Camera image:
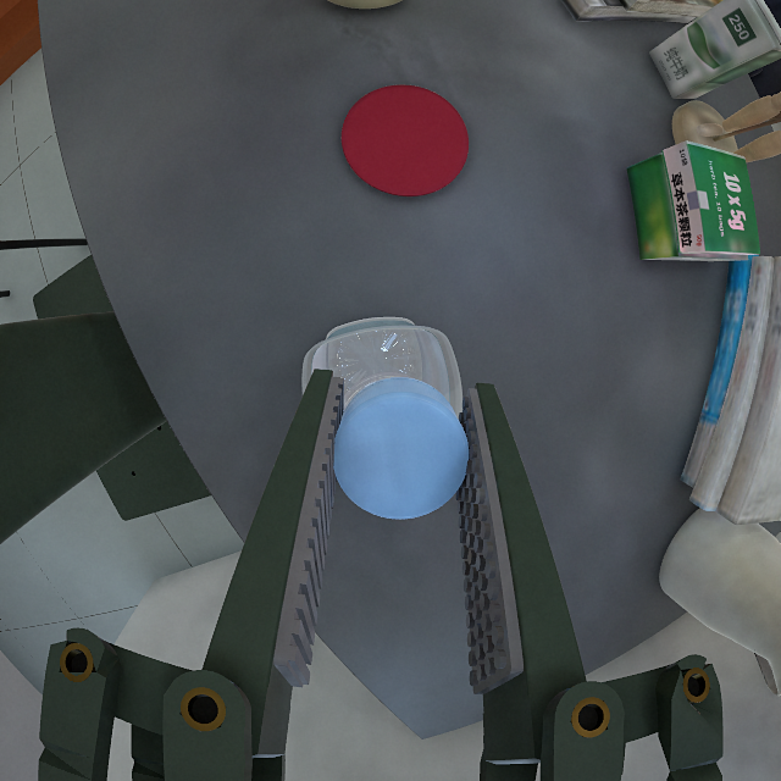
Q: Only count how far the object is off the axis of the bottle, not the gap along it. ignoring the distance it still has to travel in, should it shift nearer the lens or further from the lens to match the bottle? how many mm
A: further from the lens, 3.0 mm

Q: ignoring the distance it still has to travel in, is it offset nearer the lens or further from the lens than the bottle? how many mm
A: nearer the lens, 3.0 mm

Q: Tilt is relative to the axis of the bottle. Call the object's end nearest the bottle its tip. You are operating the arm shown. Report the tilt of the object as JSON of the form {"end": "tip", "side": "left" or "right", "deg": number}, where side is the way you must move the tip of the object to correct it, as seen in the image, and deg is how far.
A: {"end": "tip", "side": "left", "deg": 3}

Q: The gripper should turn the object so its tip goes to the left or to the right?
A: So the tip goes to the left.

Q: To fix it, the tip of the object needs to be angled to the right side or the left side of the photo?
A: It needs to be angled to the left side.

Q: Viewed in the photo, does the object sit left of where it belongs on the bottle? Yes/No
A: No

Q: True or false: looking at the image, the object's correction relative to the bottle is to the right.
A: False
